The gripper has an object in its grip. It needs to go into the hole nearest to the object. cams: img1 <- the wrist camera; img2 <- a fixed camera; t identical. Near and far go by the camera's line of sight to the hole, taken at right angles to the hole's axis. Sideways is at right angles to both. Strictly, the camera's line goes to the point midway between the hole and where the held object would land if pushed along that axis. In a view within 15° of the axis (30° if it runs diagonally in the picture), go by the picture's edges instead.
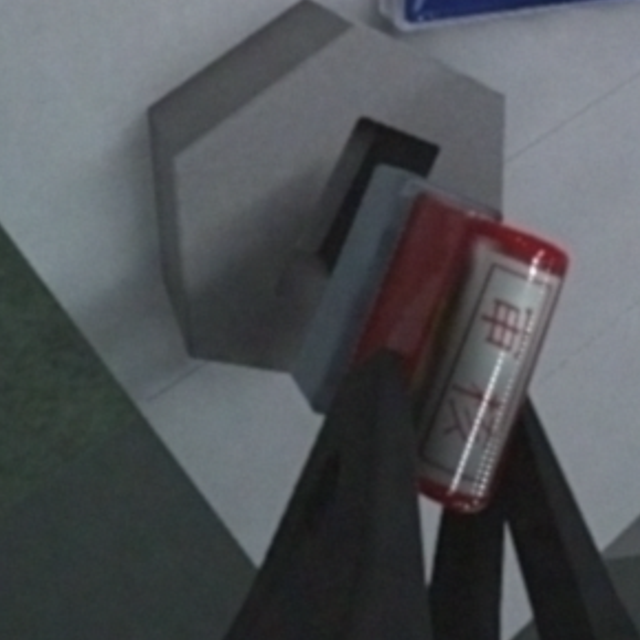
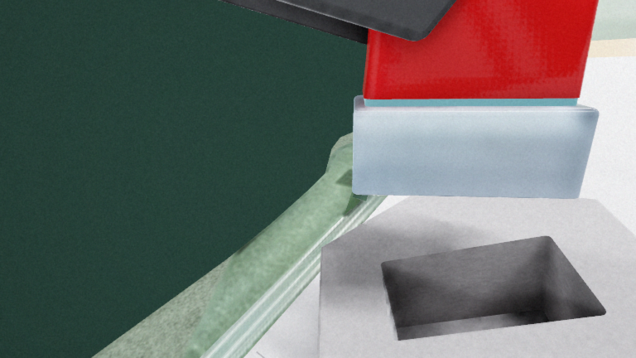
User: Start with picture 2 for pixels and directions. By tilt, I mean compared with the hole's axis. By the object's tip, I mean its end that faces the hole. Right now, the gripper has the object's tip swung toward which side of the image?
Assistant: Left
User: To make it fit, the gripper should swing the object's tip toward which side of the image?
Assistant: Right
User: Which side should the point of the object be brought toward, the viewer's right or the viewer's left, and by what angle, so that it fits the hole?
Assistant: The viewer's right, 10°
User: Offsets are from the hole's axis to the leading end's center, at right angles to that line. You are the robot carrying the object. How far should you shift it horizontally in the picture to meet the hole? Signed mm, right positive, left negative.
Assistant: +4.5 mm
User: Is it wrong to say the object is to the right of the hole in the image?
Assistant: Yes
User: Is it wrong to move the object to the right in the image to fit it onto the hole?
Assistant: No
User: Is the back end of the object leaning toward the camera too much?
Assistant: No
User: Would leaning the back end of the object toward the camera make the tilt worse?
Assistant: No
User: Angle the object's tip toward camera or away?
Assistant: away
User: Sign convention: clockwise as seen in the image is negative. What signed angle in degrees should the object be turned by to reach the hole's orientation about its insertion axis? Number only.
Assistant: 2
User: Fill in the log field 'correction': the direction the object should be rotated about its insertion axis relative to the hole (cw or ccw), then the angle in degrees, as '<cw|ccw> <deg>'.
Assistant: ccw 2
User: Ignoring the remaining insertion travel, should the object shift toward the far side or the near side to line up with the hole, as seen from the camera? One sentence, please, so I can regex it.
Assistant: It should shift toward the near side.
